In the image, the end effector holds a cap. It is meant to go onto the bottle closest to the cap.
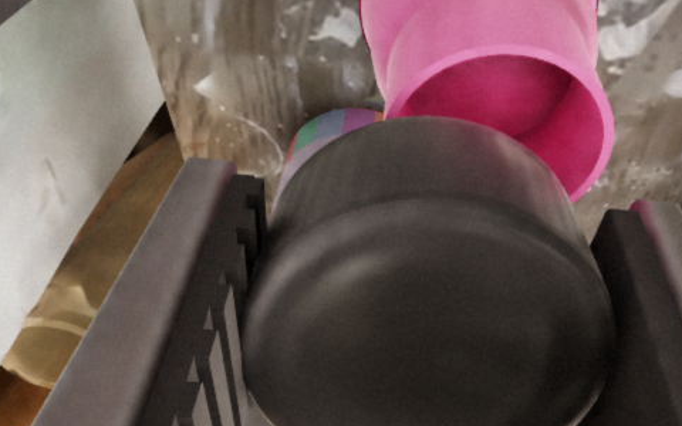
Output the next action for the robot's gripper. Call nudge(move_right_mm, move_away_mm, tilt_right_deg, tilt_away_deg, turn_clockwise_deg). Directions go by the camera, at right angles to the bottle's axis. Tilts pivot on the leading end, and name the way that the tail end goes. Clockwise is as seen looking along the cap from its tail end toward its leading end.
nudge(9.4, -6.9, -2, 12, 0)
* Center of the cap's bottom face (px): (423, 255)
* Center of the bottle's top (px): (496, 147)
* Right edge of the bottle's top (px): (615, 140)
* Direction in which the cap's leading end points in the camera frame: [-0.01, -0.46, 0.89]
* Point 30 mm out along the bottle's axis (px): (526, 367)
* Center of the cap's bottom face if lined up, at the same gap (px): (504, 207)
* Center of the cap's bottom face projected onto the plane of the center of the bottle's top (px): (424, 194)
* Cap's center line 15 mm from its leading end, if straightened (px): (422, 370)
